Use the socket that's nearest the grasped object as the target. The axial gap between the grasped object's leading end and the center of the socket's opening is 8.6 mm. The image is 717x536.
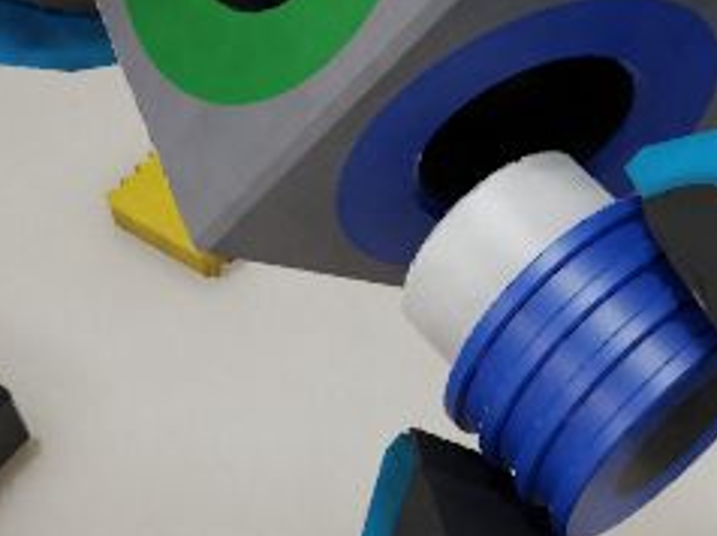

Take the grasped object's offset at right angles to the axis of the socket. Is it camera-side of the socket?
No.
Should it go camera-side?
Yes.
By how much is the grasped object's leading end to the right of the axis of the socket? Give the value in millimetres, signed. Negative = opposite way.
-11.5
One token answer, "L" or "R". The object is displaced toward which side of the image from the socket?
L
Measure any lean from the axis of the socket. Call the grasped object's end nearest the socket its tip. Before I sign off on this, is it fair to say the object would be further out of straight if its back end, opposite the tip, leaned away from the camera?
Yes
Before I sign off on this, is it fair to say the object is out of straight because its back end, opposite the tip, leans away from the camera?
Yes
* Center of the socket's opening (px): (532, 144)
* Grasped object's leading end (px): (486, 237)
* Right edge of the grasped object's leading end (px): (570, 159)
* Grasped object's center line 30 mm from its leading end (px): (634, 385)
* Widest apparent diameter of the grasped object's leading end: 231 px
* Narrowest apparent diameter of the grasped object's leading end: 90 px
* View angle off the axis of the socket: 60 deg
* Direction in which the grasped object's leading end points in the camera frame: [-0.67, -0.69, 0.29]
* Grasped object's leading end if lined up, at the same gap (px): (557, 193)
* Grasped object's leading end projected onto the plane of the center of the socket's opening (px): (462, 188)
